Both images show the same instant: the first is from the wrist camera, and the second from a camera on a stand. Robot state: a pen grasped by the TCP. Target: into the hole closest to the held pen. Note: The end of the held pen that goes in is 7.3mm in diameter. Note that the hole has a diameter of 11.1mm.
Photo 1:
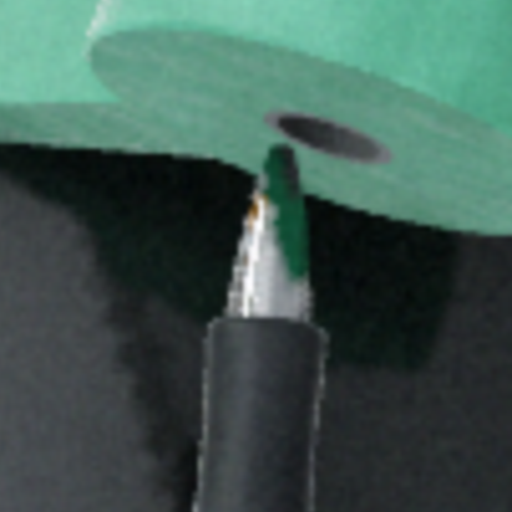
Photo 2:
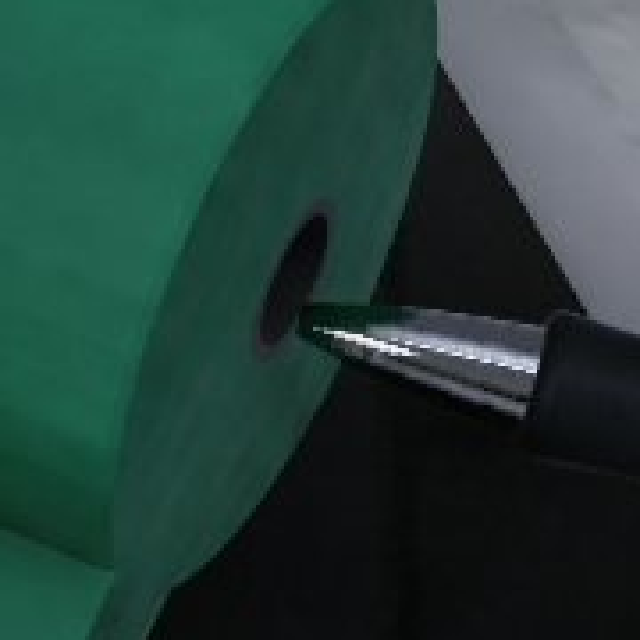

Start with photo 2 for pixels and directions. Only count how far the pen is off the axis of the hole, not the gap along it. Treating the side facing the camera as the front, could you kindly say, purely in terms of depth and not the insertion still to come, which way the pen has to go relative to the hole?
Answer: Toward the back
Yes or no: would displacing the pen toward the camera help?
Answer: No
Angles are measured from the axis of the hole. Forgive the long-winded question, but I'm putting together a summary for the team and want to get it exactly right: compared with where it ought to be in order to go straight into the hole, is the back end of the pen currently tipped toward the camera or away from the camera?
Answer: Away
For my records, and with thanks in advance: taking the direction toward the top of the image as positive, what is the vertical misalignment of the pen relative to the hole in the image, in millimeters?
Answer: -2.6 mm
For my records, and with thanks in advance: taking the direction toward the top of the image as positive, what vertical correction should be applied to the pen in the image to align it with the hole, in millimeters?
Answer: +2.6 mm
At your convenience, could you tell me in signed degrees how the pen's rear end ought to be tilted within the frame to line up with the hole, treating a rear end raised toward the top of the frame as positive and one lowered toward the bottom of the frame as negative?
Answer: -8°
